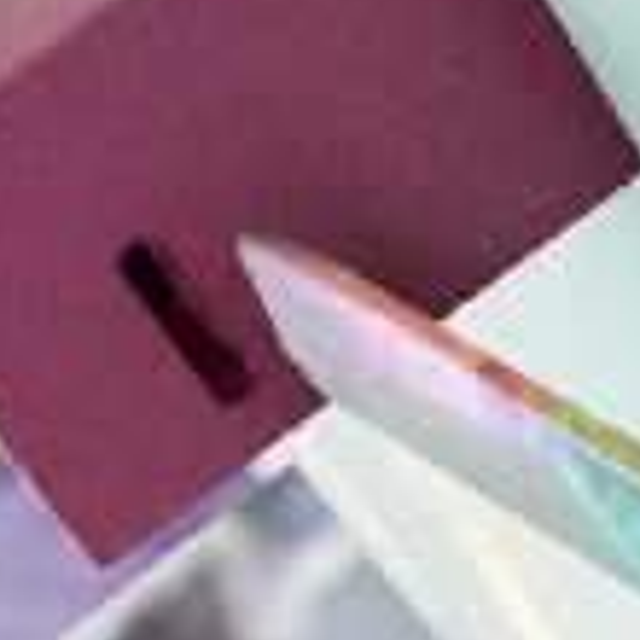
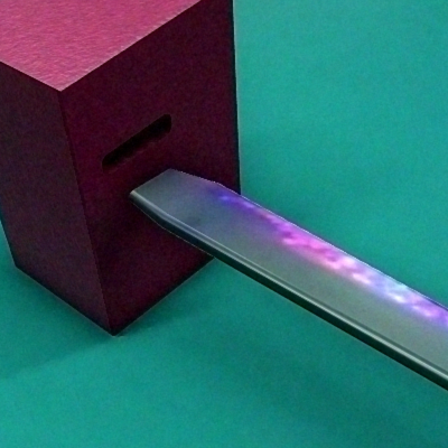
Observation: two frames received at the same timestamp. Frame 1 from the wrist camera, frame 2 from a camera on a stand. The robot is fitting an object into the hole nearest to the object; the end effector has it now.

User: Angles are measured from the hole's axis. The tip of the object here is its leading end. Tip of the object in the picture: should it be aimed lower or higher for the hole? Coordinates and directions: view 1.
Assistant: higher

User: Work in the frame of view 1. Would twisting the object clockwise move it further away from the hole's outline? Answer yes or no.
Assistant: Yes

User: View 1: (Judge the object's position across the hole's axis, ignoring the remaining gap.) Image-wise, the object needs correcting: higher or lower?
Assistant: Lower

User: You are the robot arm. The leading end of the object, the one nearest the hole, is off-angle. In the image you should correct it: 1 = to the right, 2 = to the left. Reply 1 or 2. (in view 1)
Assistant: 1

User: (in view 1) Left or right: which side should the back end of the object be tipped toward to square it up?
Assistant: Left

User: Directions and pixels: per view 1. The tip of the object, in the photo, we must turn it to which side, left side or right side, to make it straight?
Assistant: right

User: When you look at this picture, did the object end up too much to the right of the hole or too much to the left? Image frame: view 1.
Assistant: right

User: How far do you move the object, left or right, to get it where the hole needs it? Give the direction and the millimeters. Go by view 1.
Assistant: 5.2 mm left

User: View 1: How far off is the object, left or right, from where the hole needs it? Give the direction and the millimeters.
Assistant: 5.2 mm right
